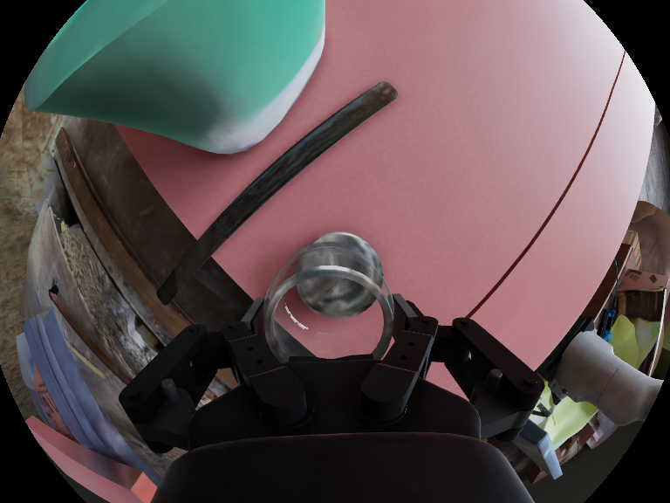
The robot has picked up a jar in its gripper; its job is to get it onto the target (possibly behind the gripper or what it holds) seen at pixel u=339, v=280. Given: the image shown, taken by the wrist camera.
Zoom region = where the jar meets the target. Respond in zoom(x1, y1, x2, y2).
zoom(260, 230, 400, 370)
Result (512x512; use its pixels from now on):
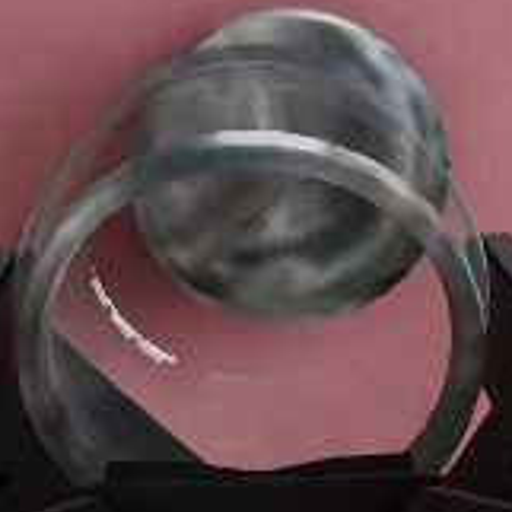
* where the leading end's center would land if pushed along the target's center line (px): (251, 216)
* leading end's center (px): (251, 228)
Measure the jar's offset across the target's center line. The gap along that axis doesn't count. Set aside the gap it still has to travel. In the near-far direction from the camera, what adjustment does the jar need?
Move it nearer the camera.
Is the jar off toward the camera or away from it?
away
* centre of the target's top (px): (289, 185)
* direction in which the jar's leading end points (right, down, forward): [-0.02, -0.16, 0.99]
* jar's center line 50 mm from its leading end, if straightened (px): (245, 339)
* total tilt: 1.2°
